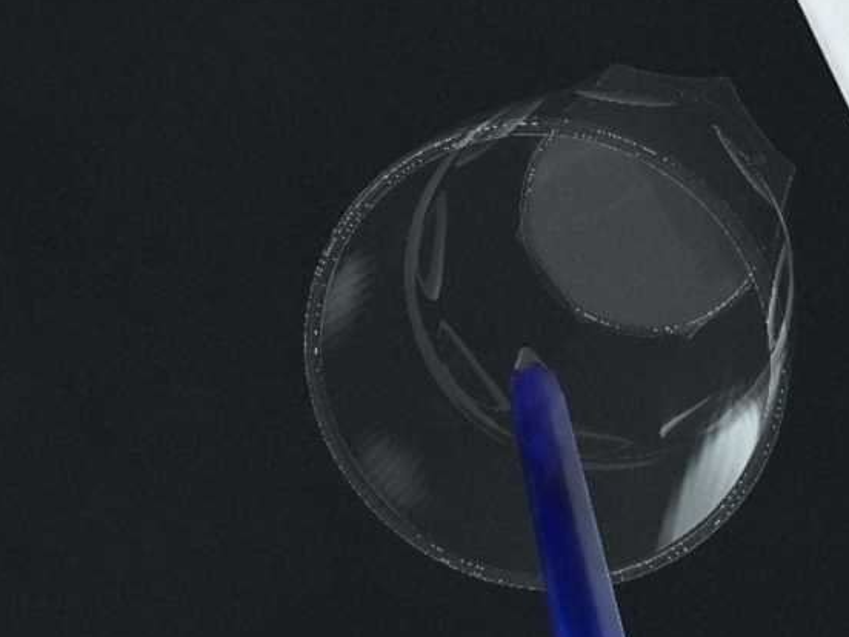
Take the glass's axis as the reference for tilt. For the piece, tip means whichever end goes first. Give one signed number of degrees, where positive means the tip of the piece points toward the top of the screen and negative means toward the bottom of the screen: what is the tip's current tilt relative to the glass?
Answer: 6

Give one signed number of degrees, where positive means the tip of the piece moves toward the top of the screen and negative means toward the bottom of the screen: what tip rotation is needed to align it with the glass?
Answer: -6

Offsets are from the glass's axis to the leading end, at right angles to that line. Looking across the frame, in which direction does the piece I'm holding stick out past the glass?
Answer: To the left.

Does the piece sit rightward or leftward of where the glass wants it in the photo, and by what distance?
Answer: Leftward, 1 mm

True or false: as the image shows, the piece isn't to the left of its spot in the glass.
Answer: False

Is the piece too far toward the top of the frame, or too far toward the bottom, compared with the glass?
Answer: Too far toward the top

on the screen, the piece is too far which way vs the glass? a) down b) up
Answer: b

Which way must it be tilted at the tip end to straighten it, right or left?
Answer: right
